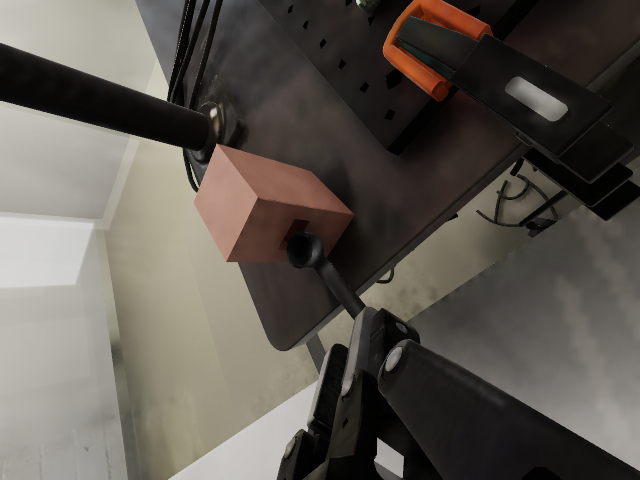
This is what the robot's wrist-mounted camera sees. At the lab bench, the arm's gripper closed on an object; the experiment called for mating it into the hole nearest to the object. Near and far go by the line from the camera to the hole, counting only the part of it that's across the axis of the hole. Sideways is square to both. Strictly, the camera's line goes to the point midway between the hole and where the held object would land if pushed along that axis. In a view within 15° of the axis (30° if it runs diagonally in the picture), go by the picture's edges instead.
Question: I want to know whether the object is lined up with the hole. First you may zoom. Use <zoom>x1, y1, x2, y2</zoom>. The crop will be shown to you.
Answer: <zoom>220, 180, 390, 350</zoom>
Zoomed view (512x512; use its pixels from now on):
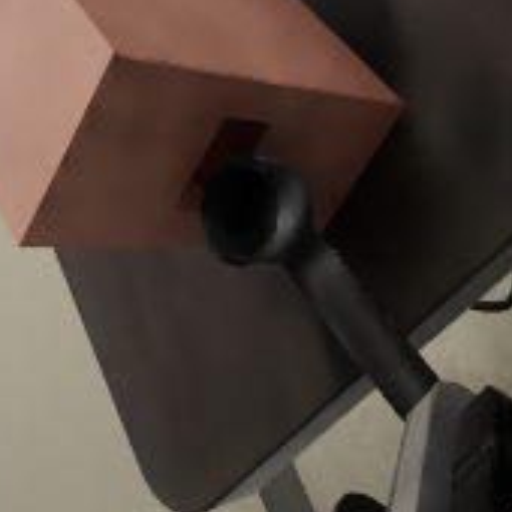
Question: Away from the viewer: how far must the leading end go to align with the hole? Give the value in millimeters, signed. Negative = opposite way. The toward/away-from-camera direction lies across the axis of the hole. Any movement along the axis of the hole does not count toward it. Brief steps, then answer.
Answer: Leading end at [228, 177], hole at [221, 166]
Gap along the axis ≈ 1.3 mm
Pushed straight in, it lands at [224, 172]
Its miss has a component of 6.1 px away from the viewer
Scale that way ≈ 3.45 px/mm
Offset = 6.1 / 3.45 = 1.8 mm
Final answer: -1.8
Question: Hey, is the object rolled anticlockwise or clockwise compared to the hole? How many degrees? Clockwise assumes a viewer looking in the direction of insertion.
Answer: clockwise, 3°
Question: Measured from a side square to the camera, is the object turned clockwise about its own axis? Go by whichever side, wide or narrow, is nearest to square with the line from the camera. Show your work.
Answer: Across its leading end, its midline runs from [214, 198] to [242, 154]
Square to the camera, that would run from [205, 195] to [250, 159]
So it's rolled about 30° anticlockwise
Final answer: no
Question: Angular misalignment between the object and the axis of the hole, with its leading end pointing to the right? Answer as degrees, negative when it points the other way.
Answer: -1
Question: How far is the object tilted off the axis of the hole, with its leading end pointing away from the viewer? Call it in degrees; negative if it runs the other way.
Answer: 0
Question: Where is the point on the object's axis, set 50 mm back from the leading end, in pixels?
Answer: [401, 391]
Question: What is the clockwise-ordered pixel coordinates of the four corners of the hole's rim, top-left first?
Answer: [225, 117], [271, 123], [218, 211], [172, 210]
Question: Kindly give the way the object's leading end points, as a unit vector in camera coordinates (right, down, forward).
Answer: [-0.55, -0.63, 0.56]
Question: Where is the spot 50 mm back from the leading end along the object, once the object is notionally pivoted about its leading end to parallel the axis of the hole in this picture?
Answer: [398, 394]
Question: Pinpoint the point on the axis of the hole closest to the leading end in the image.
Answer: [225, 171]
